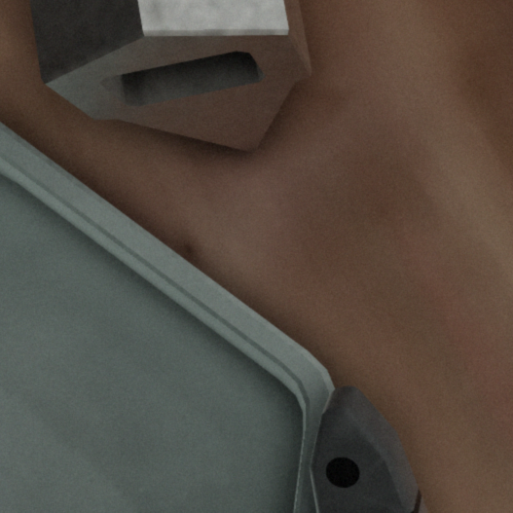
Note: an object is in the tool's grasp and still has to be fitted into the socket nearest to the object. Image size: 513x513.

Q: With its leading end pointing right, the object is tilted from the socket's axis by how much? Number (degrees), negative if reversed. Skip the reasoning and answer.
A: -6
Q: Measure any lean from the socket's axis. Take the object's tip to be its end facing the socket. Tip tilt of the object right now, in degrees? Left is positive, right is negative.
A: +6°
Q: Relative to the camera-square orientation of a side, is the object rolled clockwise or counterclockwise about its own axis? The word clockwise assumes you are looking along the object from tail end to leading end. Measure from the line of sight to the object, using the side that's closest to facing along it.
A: Counterclockwise
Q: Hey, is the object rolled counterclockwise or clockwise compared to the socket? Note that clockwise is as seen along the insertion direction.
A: Counterclockwise
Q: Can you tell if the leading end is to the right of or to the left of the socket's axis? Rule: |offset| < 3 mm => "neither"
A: Right
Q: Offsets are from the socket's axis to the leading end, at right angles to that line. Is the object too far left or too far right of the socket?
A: right
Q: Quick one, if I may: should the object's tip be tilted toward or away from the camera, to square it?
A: Away
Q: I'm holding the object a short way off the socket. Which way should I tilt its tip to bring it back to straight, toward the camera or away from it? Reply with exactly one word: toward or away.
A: away
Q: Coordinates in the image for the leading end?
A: (339, 396)
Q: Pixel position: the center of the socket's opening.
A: (185, 80)
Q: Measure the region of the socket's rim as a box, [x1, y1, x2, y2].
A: [94, 49, 268, 108]
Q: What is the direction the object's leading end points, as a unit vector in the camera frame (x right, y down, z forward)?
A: [-0.22, -0.94, -0.27]
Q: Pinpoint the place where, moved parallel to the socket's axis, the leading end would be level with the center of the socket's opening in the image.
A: (278, 64)
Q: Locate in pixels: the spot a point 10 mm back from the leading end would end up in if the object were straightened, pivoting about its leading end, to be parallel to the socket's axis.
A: (354, 481)
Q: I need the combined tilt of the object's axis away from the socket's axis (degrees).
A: 25
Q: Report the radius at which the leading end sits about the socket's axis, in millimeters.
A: 11.5
